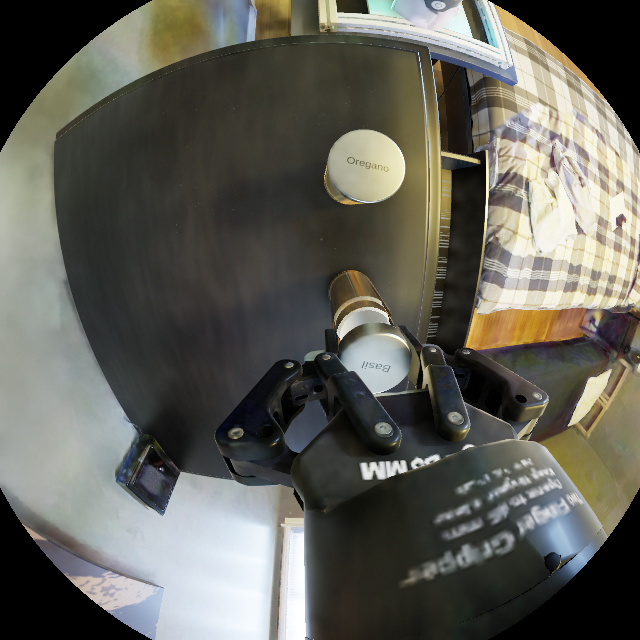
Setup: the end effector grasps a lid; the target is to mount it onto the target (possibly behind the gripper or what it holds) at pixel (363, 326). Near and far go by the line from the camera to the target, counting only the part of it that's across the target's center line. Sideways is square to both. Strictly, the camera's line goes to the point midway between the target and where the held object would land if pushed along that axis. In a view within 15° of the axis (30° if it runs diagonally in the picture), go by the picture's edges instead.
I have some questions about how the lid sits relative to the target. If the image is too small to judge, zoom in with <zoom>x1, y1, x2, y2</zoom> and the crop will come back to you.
<zoom>310, 280, 440, 410</zoom>
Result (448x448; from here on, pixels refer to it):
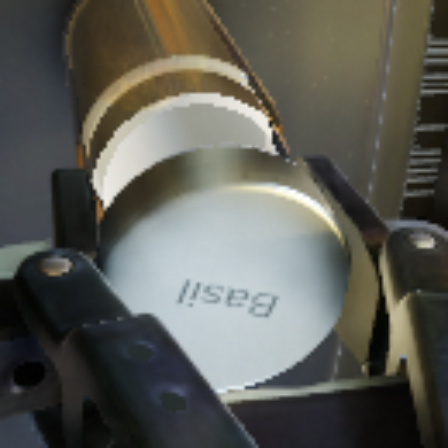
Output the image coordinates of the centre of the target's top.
(183, 159)
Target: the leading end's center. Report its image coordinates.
(212, 252)
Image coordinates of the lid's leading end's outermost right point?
(328, 210)
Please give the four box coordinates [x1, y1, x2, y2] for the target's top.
[79, 61, 283, 247]
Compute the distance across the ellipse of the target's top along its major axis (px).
205
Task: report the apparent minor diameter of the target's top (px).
179
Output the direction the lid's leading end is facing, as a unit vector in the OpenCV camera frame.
[-0.01, -0.45, 0.89]
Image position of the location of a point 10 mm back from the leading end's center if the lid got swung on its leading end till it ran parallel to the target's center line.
(223, 284)
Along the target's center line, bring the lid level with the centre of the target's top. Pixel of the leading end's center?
(186, 176)
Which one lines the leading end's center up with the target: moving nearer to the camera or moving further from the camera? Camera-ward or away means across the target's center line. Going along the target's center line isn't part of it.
nearer
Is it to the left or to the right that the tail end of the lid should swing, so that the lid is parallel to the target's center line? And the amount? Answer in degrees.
0°
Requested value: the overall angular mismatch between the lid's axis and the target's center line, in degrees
1
